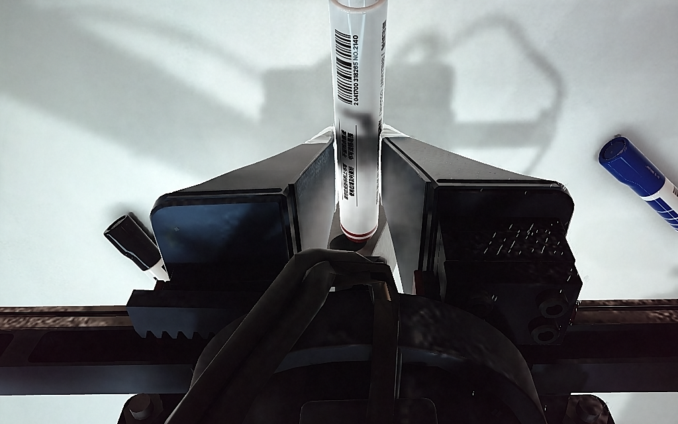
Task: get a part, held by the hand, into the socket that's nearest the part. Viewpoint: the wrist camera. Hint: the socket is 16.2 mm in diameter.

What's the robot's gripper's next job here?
Tilt the part's rear end 4.9° left and 28.5° farther from the camera, pivoting on its leading end. Shift the part 5.5 mm left and 1.0 mm closer to the camera. Then slide it straight in.
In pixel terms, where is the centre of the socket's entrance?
(348, 242)
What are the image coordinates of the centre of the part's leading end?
(359, 231)
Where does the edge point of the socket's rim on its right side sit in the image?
(366, 239)
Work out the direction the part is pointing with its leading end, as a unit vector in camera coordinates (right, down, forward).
[0.03, 0.54, 0.84]
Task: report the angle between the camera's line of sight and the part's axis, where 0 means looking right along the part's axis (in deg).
30.5°
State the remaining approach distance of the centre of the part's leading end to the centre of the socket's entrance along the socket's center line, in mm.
4.1 mm
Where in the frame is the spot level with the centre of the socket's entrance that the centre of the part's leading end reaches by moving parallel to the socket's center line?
(360, 239)
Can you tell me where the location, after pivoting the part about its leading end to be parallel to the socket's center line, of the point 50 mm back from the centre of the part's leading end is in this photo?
(337, 119)
